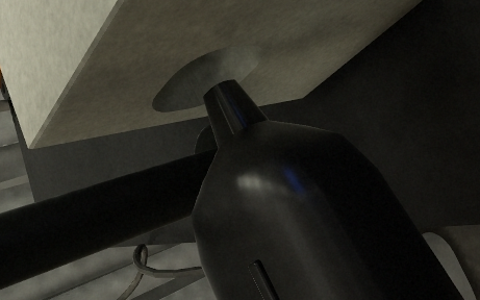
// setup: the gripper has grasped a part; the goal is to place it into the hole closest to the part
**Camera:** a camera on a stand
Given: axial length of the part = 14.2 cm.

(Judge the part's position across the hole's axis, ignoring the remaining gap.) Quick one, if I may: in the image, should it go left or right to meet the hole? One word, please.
left
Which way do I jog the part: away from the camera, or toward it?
away
